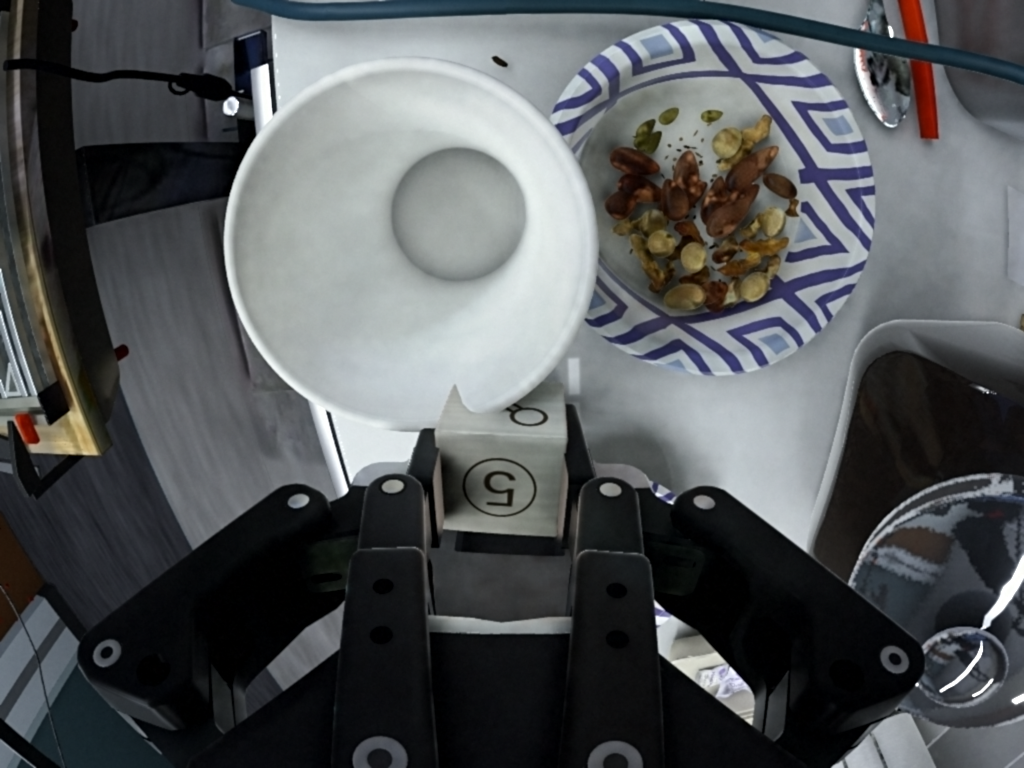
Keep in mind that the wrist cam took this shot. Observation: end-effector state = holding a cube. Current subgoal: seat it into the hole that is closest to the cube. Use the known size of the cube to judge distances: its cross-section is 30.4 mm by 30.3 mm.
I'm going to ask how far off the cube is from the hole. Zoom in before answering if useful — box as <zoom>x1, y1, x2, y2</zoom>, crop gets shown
<zoom>340, 390, 610, 660</zoom>
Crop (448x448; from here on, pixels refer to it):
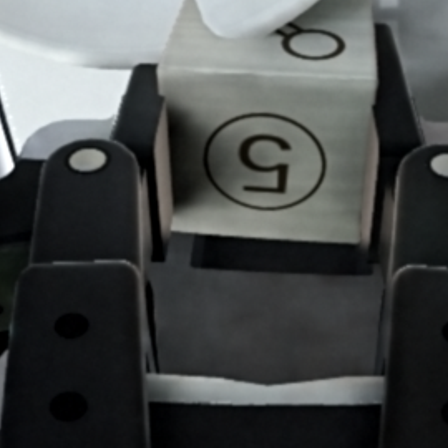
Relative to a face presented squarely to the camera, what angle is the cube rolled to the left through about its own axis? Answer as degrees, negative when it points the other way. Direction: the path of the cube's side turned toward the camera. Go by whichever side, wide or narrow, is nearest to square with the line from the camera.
3.7
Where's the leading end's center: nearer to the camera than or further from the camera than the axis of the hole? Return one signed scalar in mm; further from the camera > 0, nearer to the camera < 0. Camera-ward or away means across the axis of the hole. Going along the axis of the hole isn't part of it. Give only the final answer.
-7.4
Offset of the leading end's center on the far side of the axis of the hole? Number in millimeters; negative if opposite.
-7.4
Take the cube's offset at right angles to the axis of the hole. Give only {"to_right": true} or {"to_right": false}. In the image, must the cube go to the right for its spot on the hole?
{"to_right": true}
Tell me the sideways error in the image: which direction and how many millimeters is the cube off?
Left, 2.5 mm
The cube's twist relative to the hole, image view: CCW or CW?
CW
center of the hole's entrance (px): [283, 214]
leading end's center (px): [270, 180]
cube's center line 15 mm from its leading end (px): [272, 107]
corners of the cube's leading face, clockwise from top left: [196, 124], [358, 134], [360, 245], [166, 232]
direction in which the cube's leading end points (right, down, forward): [-0.03, 0.90, 0.43]
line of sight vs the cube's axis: 51.2°
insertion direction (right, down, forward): [-0.05, 0.91, 0.42]
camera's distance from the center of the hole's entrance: 15.4 cm
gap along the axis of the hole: 13.8 mm
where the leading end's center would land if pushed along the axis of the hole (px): [267, 239]
